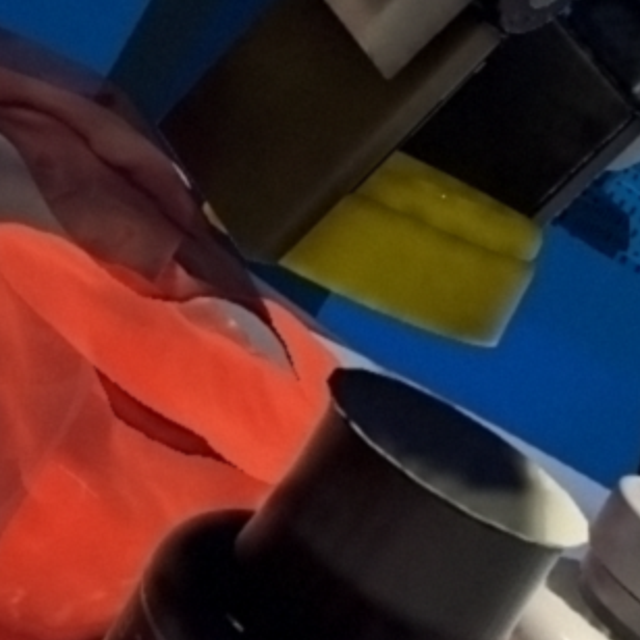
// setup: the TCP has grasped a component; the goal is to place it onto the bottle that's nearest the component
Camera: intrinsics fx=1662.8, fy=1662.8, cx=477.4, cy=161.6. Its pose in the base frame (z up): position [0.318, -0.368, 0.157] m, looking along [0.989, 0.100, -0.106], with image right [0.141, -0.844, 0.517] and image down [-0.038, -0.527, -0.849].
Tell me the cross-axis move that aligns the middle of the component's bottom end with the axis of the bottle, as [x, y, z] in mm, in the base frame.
[-7.3, -22.9, 0.0]
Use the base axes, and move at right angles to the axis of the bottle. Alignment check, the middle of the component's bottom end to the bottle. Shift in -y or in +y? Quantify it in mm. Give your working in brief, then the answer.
Move right ≈ 22.2 mm, along [0.08, -1.00, 0.00]
Move away from the camera ≈ -9.0 mm, along [1.00, 0.08, 0.00]
y: 22.2 × -1.0 + -9.0 × 0.08 = -22.9 mm
Answer: -y, 22.9 mm
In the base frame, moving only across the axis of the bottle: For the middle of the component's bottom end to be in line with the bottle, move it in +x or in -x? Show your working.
Move right ≈ 22.2 mm, along [0.08, -1.00, 0.00]
Move away from the camera ≈ -9.0 mm, along [1.00, 0.08, 0.00]
x: 22.2 × 0.08 + -9.0 × 1.0 = -7.2 mm
Answer: -x
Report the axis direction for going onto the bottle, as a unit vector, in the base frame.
[0.00, 0.00, -1.00]
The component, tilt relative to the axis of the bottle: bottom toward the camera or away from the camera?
Toward
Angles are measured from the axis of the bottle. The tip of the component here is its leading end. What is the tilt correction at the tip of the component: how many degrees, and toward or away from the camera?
4° away from the camera
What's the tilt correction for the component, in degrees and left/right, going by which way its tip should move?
7° left
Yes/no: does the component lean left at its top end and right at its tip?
yes
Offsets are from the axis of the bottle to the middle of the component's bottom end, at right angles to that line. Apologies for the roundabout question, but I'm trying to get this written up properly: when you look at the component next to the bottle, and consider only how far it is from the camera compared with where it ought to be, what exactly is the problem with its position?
It's too far from the camera
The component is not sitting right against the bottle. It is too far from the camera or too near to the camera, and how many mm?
Too far from the camera, by 9.0 mm.
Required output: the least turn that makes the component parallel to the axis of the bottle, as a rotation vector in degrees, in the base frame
[7, -4, 0]
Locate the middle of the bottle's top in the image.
(459, 452)
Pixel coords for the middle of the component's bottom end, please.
(350, 275)
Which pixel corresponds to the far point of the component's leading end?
(368, 264)
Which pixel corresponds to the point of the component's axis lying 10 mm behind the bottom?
(384, 201)
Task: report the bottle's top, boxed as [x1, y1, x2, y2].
[328, 367, 589, 546]
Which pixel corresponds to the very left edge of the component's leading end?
(204, 207)
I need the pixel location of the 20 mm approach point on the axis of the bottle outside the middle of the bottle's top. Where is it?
(548, 310)
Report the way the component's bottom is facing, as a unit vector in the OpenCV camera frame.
[-0.42, 0.91, 0.03]
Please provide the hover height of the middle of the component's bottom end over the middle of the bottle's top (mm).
9.4 mm
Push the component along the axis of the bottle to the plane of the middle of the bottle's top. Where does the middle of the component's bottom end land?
(312, 339)
